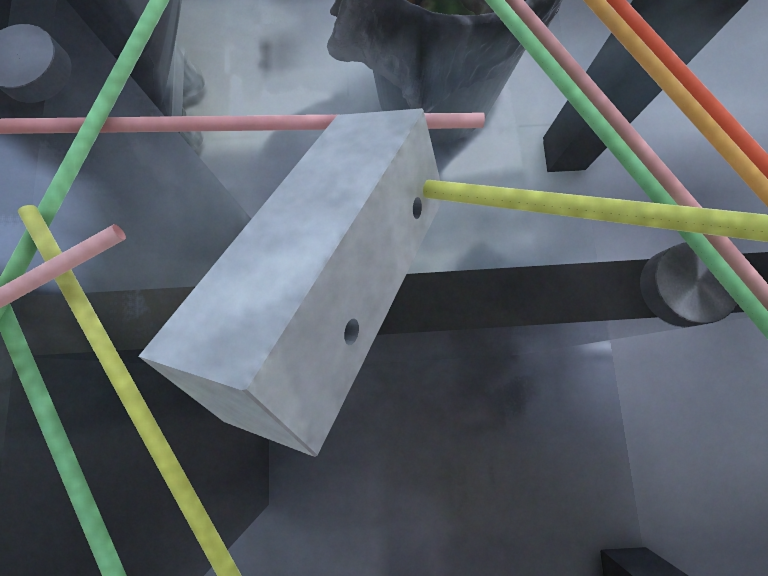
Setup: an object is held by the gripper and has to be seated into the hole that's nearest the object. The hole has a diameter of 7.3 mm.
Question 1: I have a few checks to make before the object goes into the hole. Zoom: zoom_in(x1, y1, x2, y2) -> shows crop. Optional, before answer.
zoom_in(370, 120, 510, 260)
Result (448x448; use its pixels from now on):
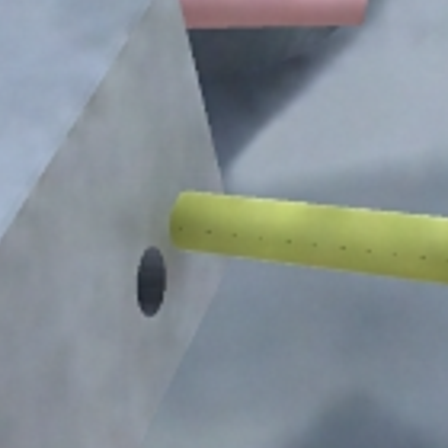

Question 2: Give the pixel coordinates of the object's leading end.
(183, 220)

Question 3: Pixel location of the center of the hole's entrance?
(151, 282)

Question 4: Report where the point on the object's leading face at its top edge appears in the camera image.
(187, 190)

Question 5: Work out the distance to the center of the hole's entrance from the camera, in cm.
14.4 cm

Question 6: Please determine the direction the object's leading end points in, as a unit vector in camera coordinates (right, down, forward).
[-0.83, -0.22, 0.51]

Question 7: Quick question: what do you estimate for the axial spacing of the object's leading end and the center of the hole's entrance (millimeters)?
1.9 mm

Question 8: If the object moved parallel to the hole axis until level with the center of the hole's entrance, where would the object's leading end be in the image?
(166, 220)

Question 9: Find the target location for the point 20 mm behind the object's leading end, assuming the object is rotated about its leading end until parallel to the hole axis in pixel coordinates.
(375, 224)

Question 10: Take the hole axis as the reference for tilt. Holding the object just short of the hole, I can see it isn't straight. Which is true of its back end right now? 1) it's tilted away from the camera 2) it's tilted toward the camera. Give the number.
2

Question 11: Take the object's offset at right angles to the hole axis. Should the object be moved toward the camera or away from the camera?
toward the camera

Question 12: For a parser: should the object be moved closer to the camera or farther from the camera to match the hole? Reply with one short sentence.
It should be moved closer to the camera.

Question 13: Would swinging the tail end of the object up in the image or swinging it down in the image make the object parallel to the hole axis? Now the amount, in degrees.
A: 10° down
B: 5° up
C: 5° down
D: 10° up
B

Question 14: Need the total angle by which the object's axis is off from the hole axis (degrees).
7°
